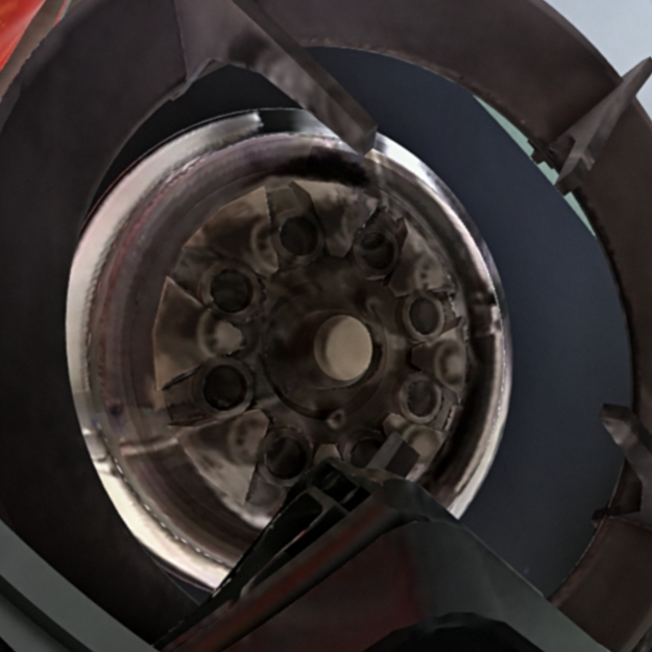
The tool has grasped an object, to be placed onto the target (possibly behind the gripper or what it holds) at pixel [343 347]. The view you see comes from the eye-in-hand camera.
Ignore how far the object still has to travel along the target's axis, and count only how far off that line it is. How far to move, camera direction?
3 mm away from the camera.

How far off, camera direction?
3 mm too close to the camera.

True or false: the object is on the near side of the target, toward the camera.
True

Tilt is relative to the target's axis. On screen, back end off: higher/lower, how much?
Higher, 9°

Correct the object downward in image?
Yes
